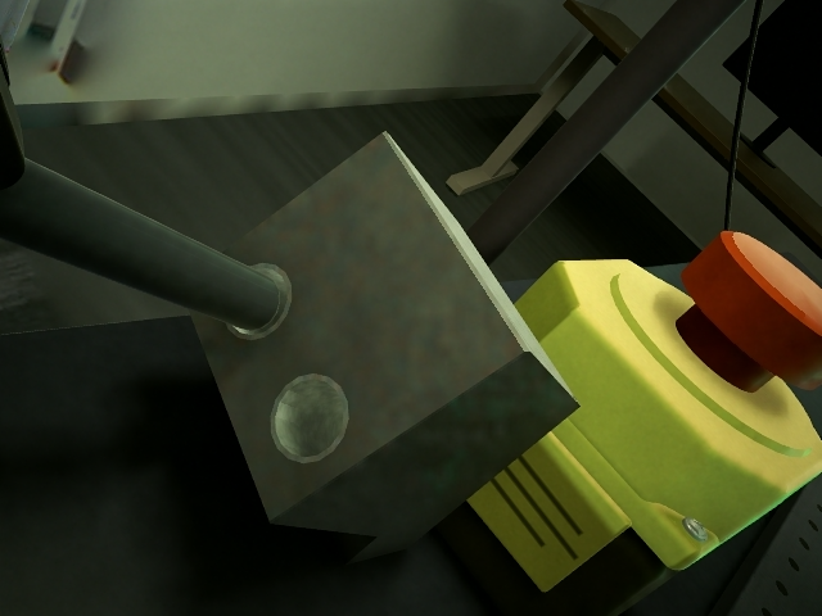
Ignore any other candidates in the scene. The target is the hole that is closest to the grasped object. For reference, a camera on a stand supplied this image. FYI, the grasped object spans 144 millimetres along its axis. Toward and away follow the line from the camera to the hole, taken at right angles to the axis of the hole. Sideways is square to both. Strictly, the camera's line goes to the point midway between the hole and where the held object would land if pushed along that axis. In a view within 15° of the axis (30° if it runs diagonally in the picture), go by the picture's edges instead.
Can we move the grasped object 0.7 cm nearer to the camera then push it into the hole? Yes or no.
No. That move goes the wrong way. Swing the grasped object's tail end 5° toward the top of the picture and 3° nearer to the camera, pivoting on its leading end. Move the grasped object 0.7 cm further from the camera. Then guide it straight in.

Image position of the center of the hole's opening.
(256, 300)

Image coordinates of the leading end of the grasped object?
(261, 304)

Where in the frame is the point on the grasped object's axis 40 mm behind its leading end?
(82, 227)

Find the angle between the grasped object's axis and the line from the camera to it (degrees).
43°

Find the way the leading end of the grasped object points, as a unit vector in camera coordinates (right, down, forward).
[0.47, 0.27, 0.84]

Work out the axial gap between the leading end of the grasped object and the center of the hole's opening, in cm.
0.6 cm

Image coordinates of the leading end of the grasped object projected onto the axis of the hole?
(239, 290)

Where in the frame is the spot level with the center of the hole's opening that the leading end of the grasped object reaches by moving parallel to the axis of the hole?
(278, 314)

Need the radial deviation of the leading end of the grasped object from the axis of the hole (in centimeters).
0.7 cm
